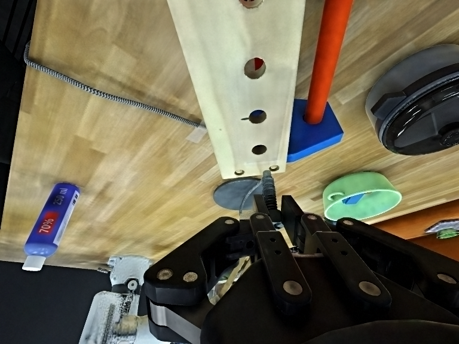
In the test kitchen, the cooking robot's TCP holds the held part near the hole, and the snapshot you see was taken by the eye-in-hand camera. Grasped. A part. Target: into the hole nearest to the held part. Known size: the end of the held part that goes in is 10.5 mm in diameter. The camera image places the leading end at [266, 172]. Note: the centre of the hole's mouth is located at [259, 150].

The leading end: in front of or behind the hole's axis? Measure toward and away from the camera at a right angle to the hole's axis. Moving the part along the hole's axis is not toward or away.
Behind

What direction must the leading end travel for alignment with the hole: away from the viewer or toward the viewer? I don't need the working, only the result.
Toward

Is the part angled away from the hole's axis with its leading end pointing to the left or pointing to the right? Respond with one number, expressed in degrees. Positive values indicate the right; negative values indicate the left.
3

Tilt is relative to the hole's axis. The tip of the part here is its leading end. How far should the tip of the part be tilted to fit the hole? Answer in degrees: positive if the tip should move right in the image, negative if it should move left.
-3°

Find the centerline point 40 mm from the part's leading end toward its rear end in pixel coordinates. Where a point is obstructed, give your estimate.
[271, 212]

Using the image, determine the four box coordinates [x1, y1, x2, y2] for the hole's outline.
[251, 145, 266, 154]

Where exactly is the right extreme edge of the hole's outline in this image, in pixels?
[266, 148]

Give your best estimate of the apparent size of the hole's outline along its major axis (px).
15 px

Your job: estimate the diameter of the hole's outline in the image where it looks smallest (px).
10 px

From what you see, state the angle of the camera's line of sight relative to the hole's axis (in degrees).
50 deg

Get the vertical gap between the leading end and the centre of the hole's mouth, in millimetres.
22.2 mm

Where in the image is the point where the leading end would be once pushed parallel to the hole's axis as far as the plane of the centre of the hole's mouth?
[263, 153]
